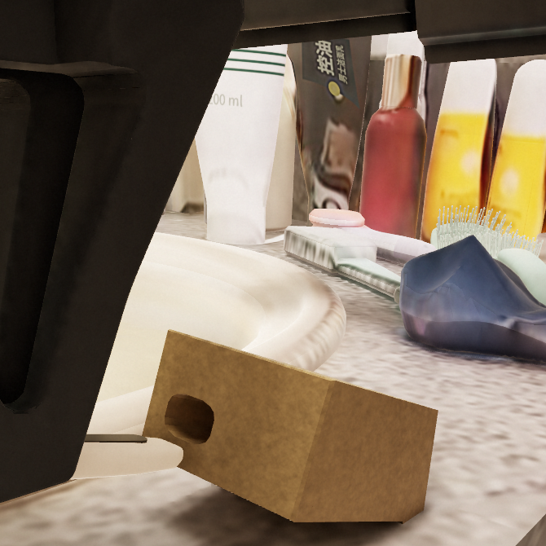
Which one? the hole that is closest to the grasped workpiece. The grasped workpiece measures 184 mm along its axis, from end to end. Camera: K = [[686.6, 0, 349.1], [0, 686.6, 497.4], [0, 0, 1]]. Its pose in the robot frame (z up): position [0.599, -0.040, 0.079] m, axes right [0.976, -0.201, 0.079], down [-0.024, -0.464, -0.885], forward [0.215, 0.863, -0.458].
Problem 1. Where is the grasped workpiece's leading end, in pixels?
[177, 453]

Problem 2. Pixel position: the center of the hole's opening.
[188, 418]

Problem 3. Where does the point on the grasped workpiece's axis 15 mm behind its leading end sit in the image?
[110, 455]

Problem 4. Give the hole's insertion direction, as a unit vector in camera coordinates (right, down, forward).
[0.56, 0.02, 0.83]

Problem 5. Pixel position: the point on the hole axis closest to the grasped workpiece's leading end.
[179, 417]

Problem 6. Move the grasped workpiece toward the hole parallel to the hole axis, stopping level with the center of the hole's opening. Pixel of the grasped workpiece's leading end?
[186, 453]

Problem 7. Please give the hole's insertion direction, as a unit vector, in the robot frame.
[0.72, 0.59, -0.36]

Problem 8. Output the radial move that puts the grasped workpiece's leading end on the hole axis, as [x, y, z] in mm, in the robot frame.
[0.6, 3.2, 6.6]

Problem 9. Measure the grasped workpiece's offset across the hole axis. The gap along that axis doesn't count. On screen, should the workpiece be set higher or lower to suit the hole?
higher

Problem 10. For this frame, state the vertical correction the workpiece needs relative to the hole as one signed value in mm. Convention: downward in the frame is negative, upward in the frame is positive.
+7.3 mm

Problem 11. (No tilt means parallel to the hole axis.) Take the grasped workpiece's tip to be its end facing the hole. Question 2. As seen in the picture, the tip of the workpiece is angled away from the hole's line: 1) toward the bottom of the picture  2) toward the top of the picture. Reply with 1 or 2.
2

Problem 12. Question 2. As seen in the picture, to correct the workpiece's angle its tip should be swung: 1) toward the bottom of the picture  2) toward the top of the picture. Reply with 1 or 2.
1

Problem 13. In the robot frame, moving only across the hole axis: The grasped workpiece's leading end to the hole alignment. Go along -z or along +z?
+z
